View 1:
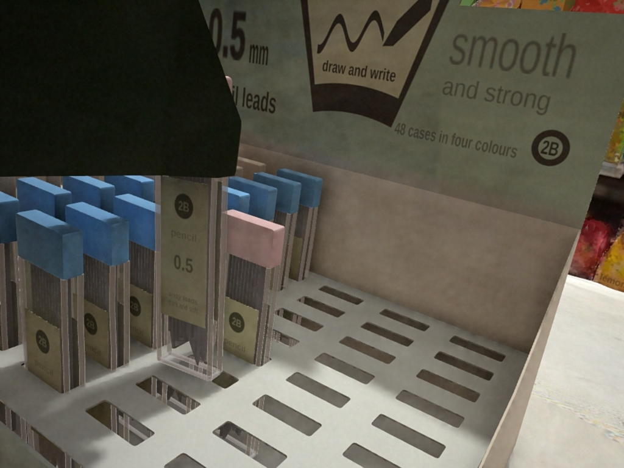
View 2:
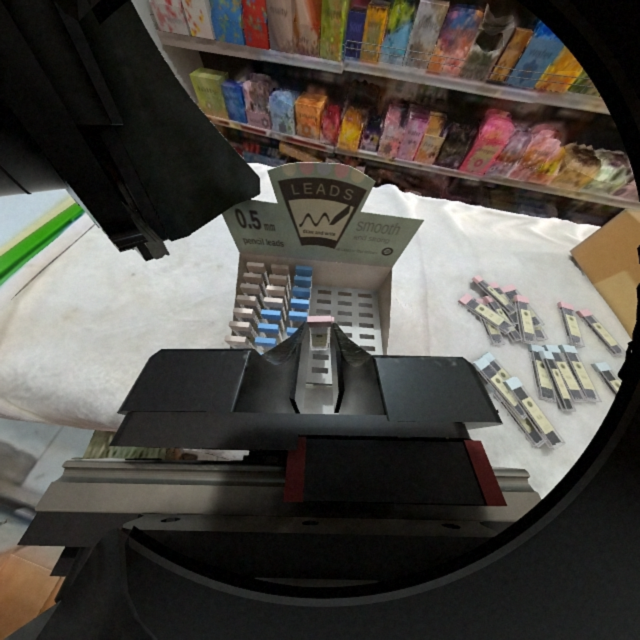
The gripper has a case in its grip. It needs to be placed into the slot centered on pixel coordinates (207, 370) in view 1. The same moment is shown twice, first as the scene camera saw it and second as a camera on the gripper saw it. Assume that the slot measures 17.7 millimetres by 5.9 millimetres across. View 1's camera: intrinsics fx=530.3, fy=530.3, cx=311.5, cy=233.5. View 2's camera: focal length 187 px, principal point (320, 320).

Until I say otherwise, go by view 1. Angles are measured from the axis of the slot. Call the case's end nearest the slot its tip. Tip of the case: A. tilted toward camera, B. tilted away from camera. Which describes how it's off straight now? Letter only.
A

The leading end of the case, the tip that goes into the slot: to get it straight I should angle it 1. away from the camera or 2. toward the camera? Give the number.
1

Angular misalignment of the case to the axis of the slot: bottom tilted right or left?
Right

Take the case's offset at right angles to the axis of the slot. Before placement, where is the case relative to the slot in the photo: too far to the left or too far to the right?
It's too far to the left.

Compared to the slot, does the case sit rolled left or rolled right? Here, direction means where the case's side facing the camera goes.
Right

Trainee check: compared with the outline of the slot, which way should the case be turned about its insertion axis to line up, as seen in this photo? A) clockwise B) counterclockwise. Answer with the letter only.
A

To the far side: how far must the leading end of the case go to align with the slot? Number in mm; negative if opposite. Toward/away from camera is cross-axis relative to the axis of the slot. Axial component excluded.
1.7

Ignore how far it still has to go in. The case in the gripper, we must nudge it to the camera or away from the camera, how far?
Away from the camera, 1.7 mm.

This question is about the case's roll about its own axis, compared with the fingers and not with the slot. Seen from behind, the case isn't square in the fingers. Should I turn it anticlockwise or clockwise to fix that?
clockwise

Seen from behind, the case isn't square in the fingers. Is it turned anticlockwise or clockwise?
anticlockwise
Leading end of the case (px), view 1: (188, 367)
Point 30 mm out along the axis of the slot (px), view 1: (216, 267)
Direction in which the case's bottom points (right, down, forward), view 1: [-0.08, 0.96, 0.28]
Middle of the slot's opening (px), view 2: (321, 344)
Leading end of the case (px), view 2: (319, 348)
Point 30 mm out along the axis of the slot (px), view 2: (323, 335)
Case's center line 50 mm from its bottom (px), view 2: (319, 330)
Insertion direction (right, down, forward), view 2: [-0.07, 0.43, 0.90]
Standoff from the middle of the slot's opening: 2.2 mm
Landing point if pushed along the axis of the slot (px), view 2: (319, 348)
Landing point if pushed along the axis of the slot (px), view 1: (188, 374)

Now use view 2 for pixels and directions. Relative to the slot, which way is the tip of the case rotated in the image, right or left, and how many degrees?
Right, 4 degrees

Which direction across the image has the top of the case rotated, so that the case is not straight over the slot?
Left
